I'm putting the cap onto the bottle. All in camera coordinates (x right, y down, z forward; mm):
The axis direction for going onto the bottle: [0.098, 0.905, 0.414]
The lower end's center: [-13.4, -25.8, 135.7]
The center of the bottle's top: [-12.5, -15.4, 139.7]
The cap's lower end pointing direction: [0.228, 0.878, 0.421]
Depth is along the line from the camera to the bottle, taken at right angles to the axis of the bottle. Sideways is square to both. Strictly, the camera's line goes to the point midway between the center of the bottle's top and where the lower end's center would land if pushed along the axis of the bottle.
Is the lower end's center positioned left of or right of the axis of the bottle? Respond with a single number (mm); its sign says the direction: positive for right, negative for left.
0
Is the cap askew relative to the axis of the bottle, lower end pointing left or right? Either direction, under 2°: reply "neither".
right
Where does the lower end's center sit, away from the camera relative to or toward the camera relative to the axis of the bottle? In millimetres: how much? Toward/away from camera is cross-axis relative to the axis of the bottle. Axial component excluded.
away, 1 mm
